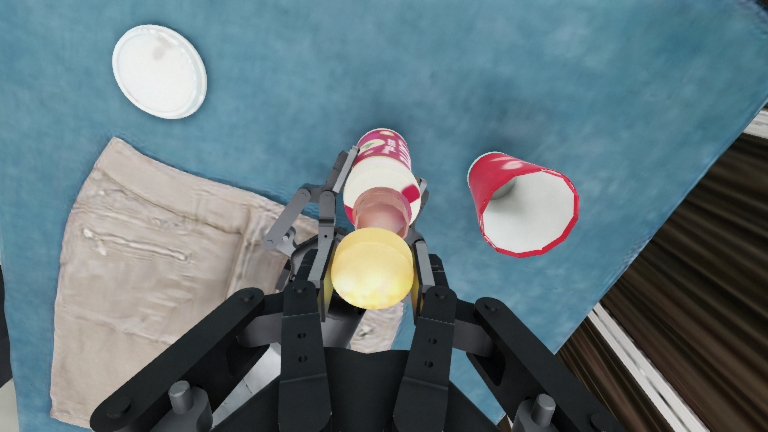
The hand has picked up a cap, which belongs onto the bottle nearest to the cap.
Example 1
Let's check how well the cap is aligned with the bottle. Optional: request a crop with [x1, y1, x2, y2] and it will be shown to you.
[310, 160, 460, 310]
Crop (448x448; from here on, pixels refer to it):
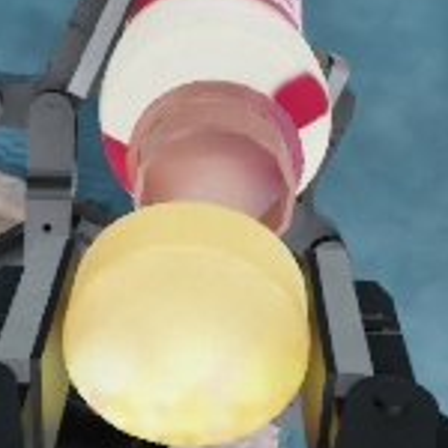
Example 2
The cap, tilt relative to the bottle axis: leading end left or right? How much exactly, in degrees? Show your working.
Leading end at (192, 294)
10 mm back along its center line: (189, 330)
If it were straight, that would be at (190, 327)
The difference has a component of 0.4 px left
At about 6.26 px/mm, that's 0.4 / 6.26 = 0.1 mm
Its back end leans asin(0.1 / 10) = 1° that way, so its leading end points right
Final answer: right, 1°
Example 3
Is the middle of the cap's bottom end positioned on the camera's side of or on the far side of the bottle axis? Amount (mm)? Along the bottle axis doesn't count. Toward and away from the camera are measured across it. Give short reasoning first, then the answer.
Leading end at (192, 294), bottle at (214, 198)
Gap along the axis ≈ 39.2 mm
Pushed straight on, it lands at (198, 190)
Its miss has a component of 7.6 px towards the camera
Scale that way ≈ 4.4 px/mm
Offset = 7.6 / 4.4 = 1.7 mm
Final answer: camera's side, 1.7 mm
